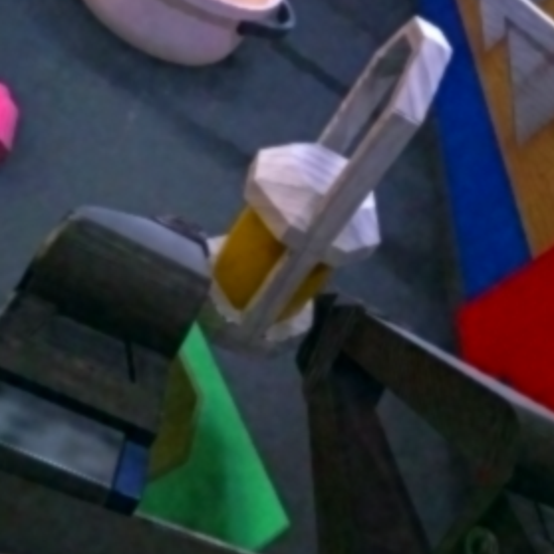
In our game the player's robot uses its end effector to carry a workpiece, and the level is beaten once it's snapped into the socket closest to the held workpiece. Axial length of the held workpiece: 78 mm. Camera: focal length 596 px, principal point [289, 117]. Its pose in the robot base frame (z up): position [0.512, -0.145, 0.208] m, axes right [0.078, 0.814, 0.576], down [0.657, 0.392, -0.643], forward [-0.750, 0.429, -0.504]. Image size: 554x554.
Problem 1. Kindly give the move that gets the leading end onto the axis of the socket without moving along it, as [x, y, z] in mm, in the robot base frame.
[11.7, -13.9, 0.0]
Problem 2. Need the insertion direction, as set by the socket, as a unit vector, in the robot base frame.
[0.00, 0.00, -1.00]
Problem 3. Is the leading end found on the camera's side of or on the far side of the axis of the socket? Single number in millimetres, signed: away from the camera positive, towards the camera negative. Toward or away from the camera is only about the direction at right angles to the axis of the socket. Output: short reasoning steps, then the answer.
Leading end at [241, 304], socket at [126, 393]
Gap along the axis ≈ 29.9 mm
Pushed straight in, it lands at [181, 359]
Its miss has a component of 64.2 px away from the camera
Scale that way ≈ 3.58 px/mm
Offset = 64.2 / 3.58 = 17.9 mm
=> 17.9
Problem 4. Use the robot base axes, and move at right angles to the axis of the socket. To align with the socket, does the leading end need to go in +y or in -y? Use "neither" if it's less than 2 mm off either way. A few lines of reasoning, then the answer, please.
Move down in the image ≈ -2.9 mm, along [0.65, 0.76, 0.00]
Move away from the camera ≈ -17.9 mm, along [-0.76, 0.65, 0.00]
y: -2.9 × 0.76 + -17.9 × 0.65 = -13.8 mm
=> -y
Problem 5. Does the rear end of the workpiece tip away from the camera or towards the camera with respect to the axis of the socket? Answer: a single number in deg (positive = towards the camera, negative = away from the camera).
-5
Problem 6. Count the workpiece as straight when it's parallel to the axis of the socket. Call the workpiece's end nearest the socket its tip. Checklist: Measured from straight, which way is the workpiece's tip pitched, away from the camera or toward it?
The tip is pitched 5° toward the camera.
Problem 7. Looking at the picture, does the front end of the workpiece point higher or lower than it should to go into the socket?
lower
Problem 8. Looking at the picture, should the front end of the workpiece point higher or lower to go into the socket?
higher
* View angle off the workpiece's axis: 50°
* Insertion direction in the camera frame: [-0.58, 0.64, 0.50]
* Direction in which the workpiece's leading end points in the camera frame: [-0.49, 0.78, 0.40]
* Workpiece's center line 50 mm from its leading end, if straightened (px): [378, 180]
